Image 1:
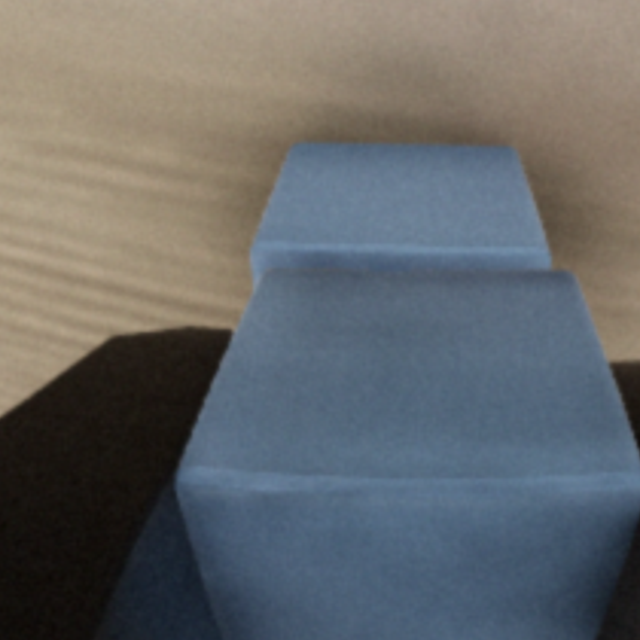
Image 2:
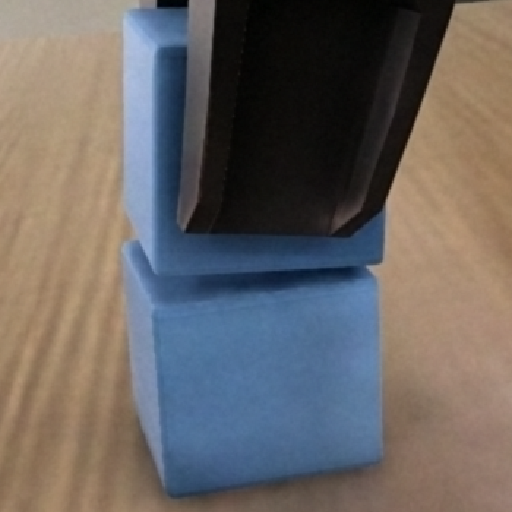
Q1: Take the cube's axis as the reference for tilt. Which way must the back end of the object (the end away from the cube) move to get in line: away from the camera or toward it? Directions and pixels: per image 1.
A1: Away from the camera
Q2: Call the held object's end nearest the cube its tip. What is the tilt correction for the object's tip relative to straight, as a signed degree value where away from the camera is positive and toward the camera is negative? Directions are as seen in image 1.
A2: -5°
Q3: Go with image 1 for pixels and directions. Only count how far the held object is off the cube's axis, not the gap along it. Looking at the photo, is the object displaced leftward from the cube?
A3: No
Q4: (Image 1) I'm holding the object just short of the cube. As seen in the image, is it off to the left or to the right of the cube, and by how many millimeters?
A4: To the right, 2.1 mm
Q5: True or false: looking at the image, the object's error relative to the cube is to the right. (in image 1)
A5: True
